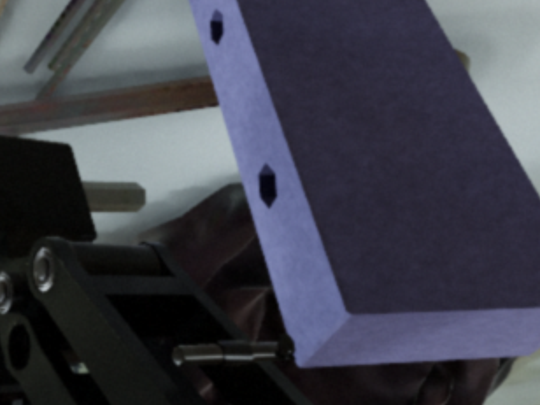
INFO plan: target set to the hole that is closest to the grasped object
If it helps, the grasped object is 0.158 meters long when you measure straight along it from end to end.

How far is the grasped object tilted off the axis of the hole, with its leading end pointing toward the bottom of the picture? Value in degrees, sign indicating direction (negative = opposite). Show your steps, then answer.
Leading end at (138, 197)
10 mm back along its center line: (94, 196)
If it were straight, that would be at (84, 197)
The difference has a component of 0.7 px toward the top of the picture
At about 5.86 px/mm, that's 0.7 / 5.86 = 0.1 mm
Its rear end leans asin(0.1 / 10) = 1° that way, so its leading end points toward the bottom of the picture
Answer: 1
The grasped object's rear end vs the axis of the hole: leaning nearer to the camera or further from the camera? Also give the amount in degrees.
Nearer, 24°
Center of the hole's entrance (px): (267, 185)
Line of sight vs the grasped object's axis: 49°
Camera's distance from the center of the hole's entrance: 15.6 cm
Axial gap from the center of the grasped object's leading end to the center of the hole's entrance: 25.1 mm
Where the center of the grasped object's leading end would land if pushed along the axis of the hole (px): (268, 196)
